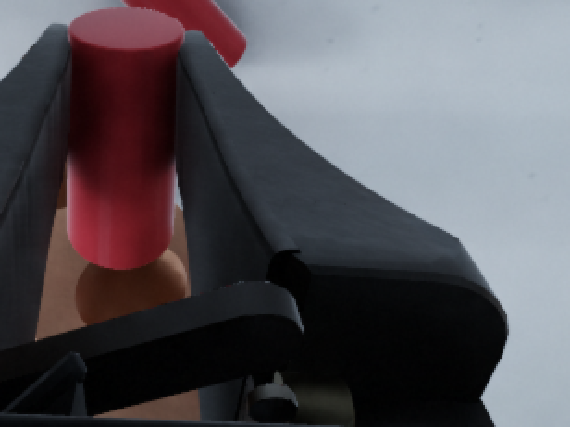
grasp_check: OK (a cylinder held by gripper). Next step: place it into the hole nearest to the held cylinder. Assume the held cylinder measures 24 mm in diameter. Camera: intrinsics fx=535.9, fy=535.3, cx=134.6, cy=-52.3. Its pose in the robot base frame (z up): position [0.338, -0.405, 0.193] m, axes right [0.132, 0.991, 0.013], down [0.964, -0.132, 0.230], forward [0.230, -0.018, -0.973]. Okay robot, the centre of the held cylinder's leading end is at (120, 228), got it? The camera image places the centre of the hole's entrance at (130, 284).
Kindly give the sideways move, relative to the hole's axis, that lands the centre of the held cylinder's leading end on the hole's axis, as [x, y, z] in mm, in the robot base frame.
[0.0, 0.1, 1.7]
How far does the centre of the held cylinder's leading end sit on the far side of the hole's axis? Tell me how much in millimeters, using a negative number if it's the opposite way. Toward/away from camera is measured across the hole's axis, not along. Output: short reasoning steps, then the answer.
Leading end at (120, 228), hole at (130, 284)
Gap along the axis ≈ 14.1 mm
Pushed straight in, it lands at (130, 278)
Its miss has a component of 6.2 px away from the camera
Scale that way ≈ 3.53 px/mm
Offset = 6.2 / 3.53 = 1.8 mm
=> 1.8
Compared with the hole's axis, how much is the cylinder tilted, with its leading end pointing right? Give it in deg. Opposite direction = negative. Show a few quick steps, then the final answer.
Leading end at (120, 228)
30 mm back along its center line: (124, 109)
If it were straight, that would be at (98, 110)
The difference has a component of 25.7 px right
At about 4.68 px/mm, that's 25.7 / 4.68 = 5.5 mm
Its rear end leans asin(5.5 / 30) = 11° that way, so its leading end points left
=> -11
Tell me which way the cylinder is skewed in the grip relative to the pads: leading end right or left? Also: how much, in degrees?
right, 1°
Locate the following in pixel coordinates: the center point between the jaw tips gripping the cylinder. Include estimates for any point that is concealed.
(125, 65)
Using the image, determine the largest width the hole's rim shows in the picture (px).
115 px
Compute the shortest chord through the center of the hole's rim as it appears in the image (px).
93 px
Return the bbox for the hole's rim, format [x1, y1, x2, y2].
[74, 241, 186, 338]
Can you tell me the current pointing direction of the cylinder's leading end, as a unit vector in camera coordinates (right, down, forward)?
[-0.03, 0.97, 0.23]
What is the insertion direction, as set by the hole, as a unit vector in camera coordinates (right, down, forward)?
[0.15, 0.96, 0.23]
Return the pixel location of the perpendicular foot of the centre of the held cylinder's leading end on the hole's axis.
(120, 233)
